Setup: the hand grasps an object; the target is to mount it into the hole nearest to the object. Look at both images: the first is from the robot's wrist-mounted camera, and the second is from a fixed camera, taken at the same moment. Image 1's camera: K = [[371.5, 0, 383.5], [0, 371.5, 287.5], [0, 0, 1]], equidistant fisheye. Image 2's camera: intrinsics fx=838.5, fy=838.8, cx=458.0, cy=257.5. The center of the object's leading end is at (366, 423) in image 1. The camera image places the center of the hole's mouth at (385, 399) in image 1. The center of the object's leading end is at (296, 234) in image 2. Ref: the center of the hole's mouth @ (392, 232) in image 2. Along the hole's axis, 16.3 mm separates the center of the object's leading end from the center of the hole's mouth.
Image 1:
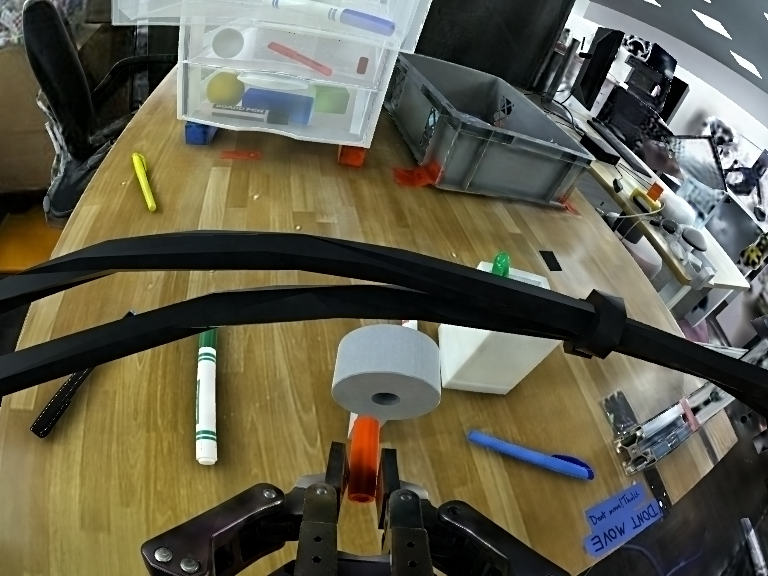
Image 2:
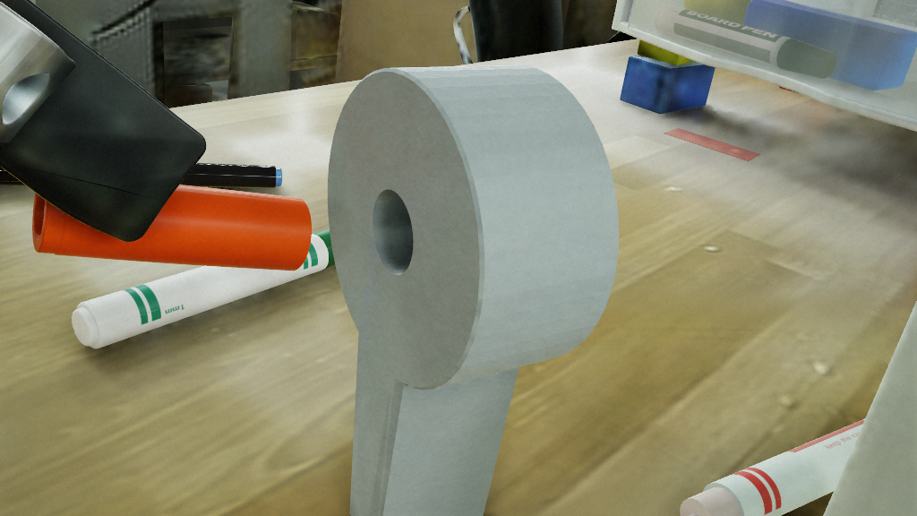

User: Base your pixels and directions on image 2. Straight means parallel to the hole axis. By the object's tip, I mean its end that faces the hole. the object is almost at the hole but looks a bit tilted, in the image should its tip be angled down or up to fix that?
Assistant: its tip should be angled up.

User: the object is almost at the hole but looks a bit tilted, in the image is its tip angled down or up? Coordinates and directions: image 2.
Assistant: its tip is angled down.

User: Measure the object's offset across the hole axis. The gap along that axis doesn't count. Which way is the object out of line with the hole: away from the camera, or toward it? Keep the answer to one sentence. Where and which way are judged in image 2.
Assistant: It is out of line away from the camera.

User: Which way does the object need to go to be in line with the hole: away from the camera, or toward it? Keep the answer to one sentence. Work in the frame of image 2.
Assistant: It needs to go toward the camera.

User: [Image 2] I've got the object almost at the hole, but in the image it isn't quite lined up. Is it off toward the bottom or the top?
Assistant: top

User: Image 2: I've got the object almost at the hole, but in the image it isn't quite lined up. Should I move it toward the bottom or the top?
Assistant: bottom

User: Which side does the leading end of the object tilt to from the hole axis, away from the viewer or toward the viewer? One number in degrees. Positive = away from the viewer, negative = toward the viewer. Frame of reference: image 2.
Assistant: 4.4

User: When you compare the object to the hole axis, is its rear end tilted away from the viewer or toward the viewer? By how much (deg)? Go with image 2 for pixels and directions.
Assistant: 4.4° toward
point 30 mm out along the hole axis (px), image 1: (382, 447)
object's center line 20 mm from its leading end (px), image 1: (364, 454)
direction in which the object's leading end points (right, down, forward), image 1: [0.03, -0.57, 0.82]
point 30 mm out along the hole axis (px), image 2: (244, 252)
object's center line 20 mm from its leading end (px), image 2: (195, 225)
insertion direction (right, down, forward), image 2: [0.84, -0.14, 0.52]
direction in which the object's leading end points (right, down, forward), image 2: [0.81, 0.06, 0.58]
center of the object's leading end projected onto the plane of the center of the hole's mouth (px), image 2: (370, 224)
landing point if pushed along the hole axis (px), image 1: (369, 398)

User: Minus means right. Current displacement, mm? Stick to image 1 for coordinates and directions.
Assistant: 9.6 mm
